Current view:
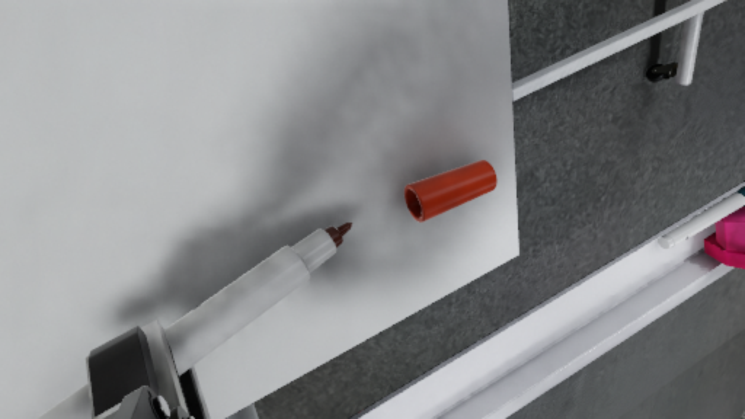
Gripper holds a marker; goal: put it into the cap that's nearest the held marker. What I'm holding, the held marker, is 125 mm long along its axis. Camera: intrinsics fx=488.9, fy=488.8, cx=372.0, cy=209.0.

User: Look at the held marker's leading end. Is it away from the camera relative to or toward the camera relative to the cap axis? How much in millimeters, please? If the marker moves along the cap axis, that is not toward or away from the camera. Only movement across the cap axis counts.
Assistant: 1 mm toward
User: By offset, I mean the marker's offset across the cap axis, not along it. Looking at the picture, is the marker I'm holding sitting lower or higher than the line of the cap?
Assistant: higher
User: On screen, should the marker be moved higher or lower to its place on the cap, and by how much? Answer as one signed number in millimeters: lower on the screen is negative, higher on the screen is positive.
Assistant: -2 mm
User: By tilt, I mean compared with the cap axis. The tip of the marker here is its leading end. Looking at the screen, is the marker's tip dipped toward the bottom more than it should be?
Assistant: No
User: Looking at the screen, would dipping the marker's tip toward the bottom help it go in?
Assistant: Yes
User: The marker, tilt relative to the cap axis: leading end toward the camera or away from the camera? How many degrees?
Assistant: 7° away
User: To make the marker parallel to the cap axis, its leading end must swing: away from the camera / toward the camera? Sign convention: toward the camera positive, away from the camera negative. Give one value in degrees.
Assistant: 7
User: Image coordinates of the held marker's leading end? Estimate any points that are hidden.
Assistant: (352, 222)
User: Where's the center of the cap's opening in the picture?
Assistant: (413, 203)
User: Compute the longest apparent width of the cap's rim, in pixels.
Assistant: 30
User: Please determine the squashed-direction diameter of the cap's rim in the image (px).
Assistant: 11
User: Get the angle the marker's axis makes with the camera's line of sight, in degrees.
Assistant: 69
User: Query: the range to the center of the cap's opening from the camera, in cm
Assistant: 19.8 cm
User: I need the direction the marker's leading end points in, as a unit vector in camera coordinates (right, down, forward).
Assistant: [0.74, -0.54, 0.40]
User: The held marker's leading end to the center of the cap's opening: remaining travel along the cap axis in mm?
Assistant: 27 mm
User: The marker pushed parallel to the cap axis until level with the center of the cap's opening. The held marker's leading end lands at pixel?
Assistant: (412, 199)
